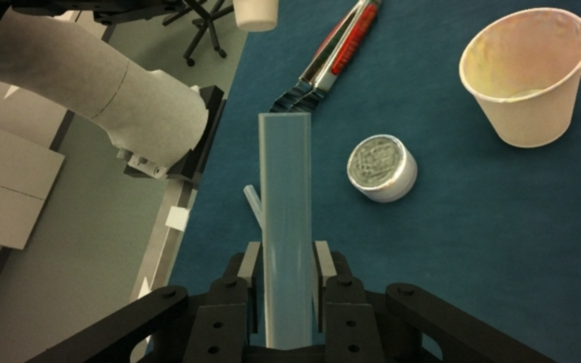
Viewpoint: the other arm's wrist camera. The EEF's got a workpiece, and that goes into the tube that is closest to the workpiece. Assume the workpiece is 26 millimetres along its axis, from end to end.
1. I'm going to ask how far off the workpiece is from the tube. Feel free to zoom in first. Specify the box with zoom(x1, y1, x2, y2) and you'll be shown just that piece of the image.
zoom(190, 0, 390, 200)
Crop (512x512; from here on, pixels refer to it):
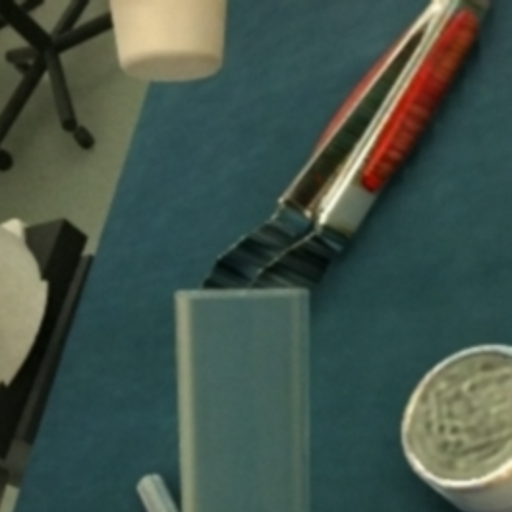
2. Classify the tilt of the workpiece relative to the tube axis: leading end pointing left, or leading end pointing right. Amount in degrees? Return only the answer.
Right, 1 degree
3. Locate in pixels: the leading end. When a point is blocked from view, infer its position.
(171, 70)
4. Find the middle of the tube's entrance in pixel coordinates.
(241, 289)
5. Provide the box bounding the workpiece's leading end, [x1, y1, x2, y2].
[120, 56, 222, 82]
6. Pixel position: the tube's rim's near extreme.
(243, 289)
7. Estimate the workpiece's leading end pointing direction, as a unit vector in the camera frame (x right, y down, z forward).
[0.03, 0.98, 0.19]
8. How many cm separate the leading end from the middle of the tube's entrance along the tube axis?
3.2 cm
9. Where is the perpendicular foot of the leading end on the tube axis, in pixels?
(237, 68)
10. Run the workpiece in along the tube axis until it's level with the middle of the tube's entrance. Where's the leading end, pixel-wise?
(178, 290)
